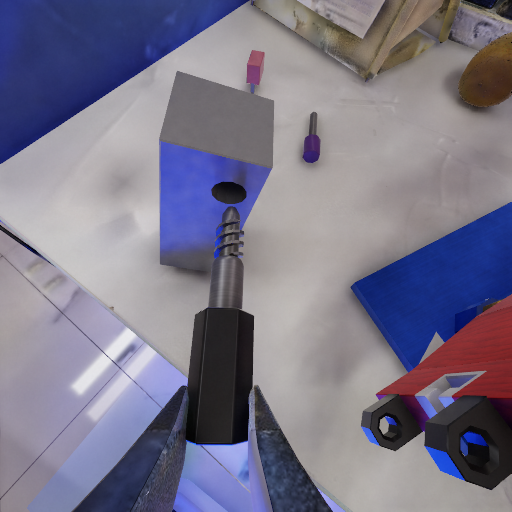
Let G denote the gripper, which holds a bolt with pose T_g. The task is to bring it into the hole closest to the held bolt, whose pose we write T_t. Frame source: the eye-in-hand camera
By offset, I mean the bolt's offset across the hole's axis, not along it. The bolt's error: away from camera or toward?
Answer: Away from the camera.

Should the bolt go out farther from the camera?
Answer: No

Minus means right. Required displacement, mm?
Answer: 2 mm
